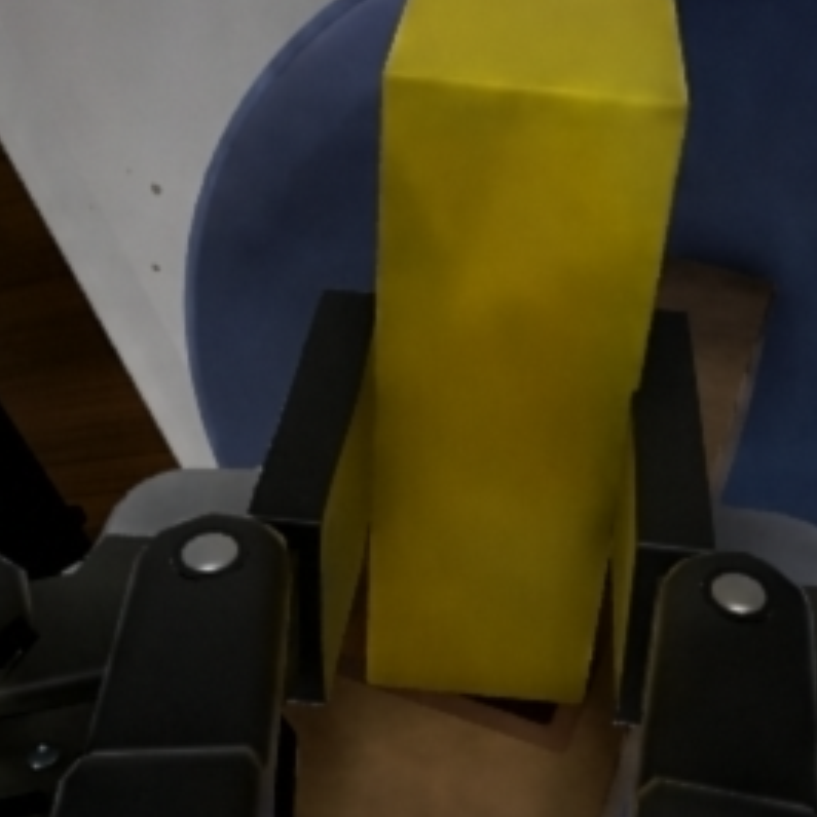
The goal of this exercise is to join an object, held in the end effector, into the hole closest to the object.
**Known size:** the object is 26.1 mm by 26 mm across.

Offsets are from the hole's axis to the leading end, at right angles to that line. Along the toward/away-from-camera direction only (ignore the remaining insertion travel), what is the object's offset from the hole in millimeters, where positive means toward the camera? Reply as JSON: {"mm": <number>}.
{"mm": 1.9}

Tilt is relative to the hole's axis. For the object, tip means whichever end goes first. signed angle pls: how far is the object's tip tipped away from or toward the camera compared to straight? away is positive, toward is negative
+1.7°

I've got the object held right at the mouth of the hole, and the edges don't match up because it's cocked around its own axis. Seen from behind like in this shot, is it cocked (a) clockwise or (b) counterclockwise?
b

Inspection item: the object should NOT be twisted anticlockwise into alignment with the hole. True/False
True

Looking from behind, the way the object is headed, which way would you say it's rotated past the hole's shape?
Counterclockwise.
